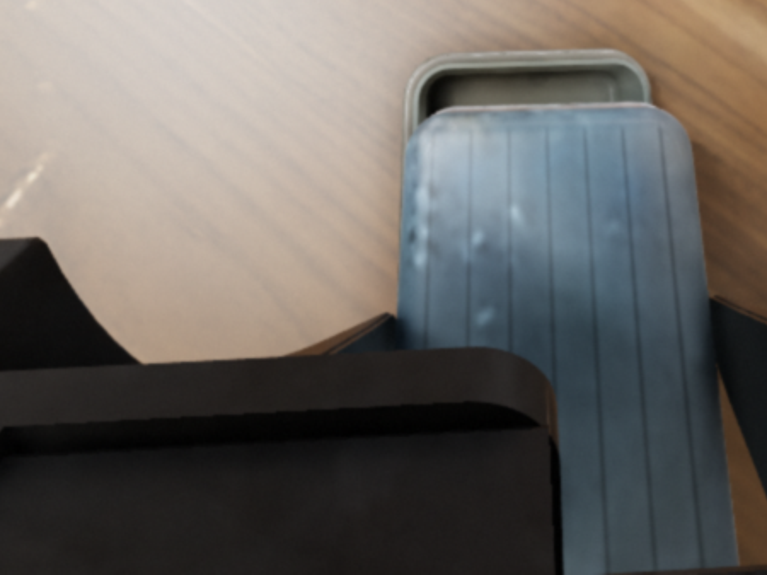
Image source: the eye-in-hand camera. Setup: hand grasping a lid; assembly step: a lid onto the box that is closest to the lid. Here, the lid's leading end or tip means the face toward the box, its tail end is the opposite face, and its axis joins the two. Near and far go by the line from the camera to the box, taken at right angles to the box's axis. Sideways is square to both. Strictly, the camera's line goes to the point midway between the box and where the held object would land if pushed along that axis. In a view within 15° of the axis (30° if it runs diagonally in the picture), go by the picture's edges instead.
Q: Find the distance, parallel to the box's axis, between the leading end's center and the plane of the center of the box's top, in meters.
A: 0.0120 m
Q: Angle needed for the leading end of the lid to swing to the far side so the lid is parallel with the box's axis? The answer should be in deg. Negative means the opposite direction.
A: -9
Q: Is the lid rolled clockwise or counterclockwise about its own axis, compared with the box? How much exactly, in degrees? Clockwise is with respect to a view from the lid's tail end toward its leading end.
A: clockwise, 1°
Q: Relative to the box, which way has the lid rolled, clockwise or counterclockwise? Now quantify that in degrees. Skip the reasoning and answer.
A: clockwise, 1°
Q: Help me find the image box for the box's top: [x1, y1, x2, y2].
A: [401, 56, 681, 540]
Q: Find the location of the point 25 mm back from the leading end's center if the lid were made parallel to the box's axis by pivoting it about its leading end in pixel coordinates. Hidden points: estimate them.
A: (575, 399)
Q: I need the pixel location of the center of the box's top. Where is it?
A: (539, 267)
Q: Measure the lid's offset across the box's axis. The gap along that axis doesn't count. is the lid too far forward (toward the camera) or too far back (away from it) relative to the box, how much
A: too far back, 13.6 mm
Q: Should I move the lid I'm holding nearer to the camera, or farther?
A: I should move it nearer.
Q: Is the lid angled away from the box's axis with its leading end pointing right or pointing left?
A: right
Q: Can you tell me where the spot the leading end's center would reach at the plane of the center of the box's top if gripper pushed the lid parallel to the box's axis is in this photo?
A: (544, 325)
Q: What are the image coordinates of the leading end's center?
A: (553, 345)
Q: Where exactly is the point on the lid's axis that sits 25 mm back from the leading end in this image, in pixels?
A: (556, 386)
